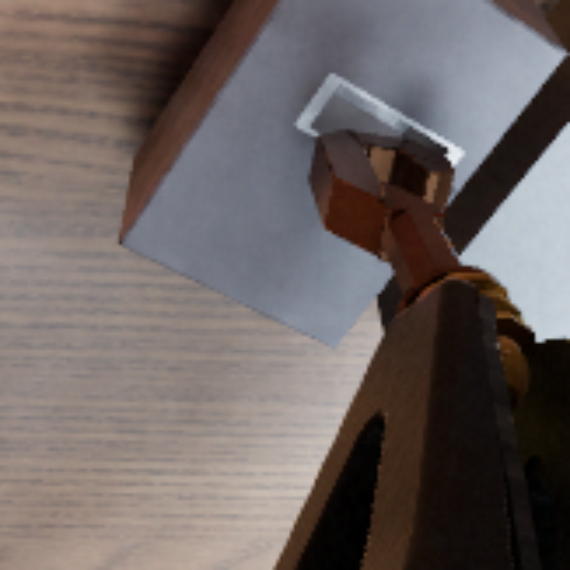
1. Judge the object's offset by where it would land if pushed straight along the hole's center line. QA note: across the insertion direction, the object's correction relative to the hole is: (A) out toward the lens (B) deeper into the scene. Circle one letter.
A
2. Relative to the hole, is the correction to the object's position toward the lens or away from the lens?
Toward the lens
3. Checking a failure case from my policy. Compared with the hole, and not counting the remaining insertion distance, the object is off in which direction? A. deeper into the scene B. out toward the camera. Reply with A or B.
A
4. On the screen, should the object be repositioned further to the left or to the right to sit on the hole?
It should be repositioned further to the right.
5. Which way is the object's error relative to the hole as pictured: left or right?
Left
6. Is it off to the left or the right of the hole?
left
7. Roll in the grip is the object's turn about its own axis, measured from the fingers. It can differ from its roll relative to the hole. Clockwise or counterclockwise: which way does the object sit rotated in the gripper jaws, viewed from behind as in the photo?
Counterclockwise
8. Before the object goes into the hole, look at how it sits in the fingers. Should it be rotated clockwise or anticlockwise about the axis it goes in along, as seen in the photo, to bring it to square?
It should be rotated clockwise.
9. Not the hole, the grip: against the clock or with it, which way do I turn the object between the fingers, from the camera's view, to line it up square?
with
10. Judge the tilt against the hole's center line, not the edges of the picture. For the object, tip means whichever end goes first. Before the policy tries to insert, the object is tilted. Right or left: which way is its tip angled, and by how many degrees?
Left, 5 degrees
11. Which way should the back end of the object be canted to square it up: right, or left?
It should be canted left.
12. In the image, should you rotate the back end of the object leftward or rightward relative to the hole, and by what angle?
Leftward, 5°
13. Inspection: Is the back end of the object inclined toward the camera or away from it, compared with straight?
The back end is inclined 6° toward the camera.
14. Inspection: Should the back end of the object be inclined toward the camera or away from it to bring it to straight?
The back end should be inclined 6° away from the camera.
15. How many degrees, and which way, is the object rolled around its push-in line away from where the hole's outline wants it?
22° counterclockwise.
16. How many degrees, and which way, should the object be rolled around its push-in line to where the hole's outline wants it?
22° clockwise.
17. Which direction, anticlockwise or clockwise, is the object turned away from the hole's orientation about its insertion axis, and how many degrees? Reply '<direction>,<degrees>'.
anticlockwise,22
